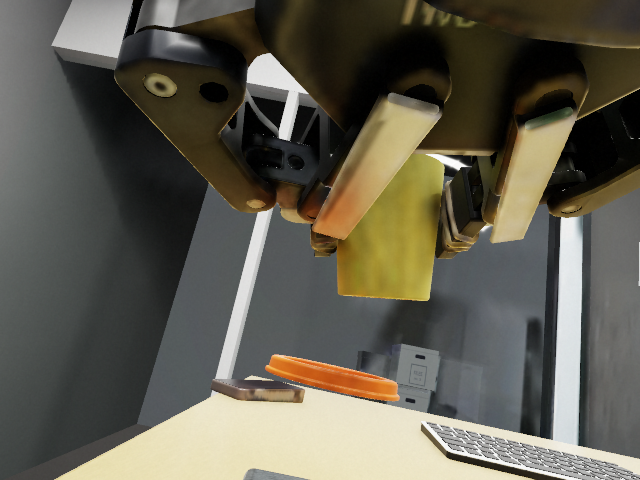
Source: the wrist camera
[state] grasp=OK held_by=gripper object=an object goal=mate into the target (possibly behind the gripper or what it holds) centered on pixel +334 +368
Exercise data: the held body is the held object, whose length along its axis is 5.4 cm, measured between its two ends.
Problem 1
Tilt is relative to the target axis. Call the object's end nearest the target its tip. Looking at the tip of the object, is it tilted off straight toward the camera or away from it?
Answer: Away
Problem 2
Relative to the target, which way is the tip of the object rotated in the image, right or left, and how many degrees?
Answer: Right, 7 degrees
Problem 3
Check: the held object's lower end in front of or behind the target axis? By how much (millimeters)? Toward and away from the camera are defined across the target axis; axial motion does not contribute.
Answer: Hard to tell from this view: probably between 16.0 mm in front and 11.0 mm behind. I'd look again from closer, or from another side.
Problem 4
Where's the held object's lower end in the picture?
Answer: (382, 297)
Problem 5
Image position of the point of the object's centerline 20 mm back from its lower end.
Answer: (384, 248)
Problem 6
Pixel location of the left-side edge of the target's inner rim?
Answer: (285, 357)
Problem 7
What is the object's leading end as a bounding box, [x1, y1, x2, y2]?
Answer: [337, 294, 429, 301]
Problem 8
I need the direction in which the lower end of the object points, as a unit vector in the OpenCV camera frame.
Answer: [-0.07, 0.99, -0.14]
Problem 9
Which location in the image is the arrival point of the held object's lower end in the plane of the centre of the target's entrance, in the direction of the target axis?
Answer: (369, 376)
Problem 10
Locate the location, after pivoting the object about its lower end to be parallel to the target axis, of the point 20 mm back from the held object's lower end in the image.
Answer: (390, 250)
